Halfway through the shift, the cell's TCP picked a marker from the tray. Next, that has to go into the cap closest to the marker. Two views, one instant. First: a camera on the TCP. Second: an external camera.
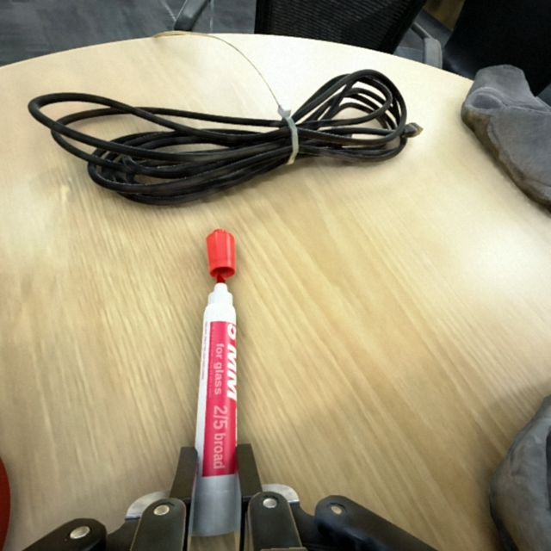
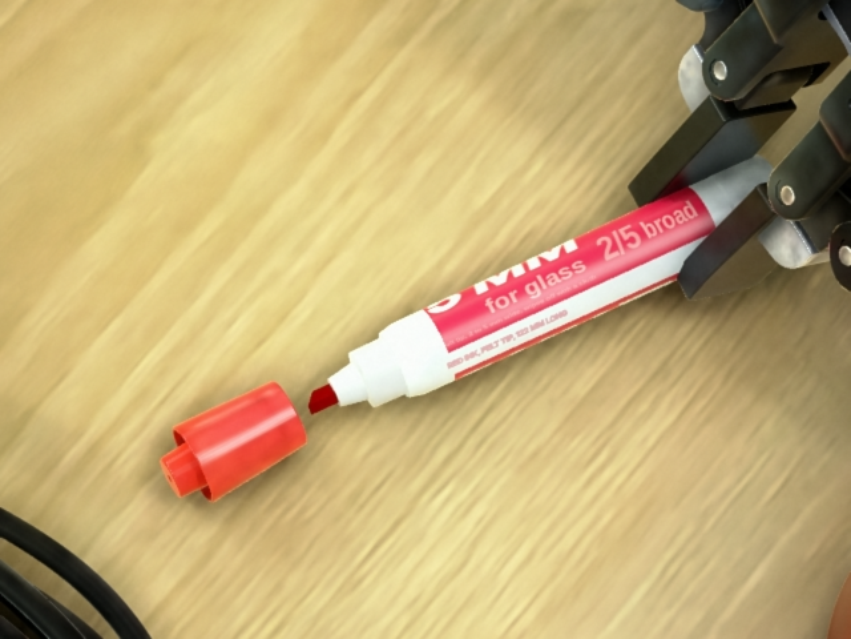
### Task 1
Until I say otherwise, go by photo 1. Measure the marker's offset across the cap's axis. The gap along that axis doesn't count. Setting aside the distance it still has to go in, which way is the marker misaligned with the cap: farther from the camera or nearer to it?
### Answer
Nearer
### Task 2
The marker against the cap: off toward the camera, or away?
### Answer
toward the camera
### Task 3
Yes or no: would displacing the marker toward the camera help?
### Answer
No
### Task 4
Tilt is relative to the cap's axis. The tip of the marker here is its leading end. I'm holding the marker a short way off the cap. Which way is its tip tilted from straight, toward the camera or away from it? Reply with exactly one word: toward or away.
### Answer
away
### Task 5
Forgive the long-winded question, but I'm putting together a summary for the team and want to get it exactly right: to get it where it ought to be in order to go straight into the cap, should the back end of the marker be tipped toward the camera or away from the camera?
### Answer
Away
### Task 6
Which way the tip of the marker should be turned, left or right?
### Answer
It should be turned to the left.
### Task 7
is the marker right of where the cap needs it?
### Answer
no
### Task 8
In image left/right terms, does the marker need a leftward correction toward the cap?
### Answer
No
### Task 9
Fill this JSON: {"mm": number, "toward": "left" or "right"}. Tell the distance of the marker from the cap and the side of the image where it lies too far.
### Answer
{"mm": 1.5, "toward": "left"}
